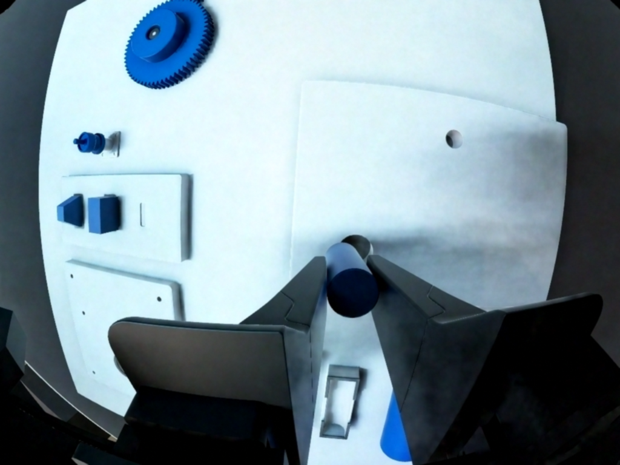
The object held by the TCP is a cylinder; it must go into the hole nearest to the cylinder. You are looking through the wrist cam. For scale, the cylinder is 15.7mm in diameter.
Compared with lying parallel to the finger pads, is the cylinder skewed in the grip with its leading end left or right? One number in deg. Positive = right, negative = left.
1
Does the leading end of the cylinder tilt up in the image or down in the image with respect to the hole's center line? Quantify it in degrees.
Down, 2°
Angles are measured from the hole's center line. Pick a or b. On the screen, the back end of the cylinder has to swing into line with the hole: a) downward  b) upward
a
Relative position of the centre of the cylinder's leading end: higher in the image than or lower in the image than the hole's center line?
Lower
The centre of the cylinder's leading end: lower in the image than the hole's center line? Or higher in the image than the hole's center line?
Lower
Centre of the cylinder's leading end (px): [341, 259]
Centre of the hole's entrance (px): [355, 252]
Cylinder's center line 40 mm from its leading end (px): [350, 285]
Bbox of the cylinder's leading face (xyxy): [324, 242, 358, 275]
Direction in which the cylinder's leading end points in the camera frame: [0.03, -0.12, 0.99]
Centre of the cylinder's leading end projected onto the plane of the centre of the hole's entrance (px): [341, 256]
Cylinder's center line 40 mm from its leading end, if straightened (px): [340, 289]
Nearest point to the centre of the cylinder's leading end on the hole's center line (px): [355, 255]
